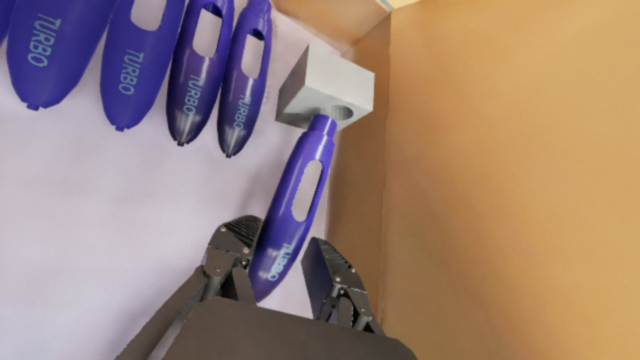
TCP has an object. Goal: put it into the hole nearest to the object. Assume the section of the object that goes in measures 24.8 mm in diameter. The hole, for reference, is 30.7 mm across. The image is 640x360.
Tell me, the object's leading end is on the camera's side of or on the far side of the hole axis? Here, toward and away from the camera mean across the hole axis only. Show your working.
Leading end at (324,121), hole at (336,113)
Gap along the axis ≈ 10.8 mm
Pushed straight in, it lands at (325,110)
Its miss has a component of 1.8 px towards the camera
Scale that way ≈ 0.53 px/mm
Offset = 1.8 / 0.53 = 3.4 mm
Answer: Camera's side
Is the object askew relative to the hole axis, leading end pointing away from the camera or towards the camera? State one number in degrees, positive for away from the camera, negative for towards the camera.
4
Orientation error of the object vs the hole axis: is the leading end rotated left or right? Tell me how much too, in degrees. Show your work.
Leading end at (324,121)
50 mm back along its center line: (306,171)
If it were straight, that would be at (320,175)
The difference has a component of 13.7 px left
At about 1.16 px/mm, that's 13.7 / 1.16 = 11.8 mm
Its back end leans asin(11.8 / 50) = 14° that way, so its leading end points right
Answer: 14° right
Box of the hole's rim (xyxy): [320, 104, 353, 120]
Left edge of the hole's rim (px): (320,112)
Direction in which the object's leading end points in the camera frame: [0.32, -0.92, 0.25]
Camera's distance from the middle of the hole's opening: 22.2 cm
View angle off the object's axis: 62°
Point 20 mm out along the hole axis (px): (335,133)
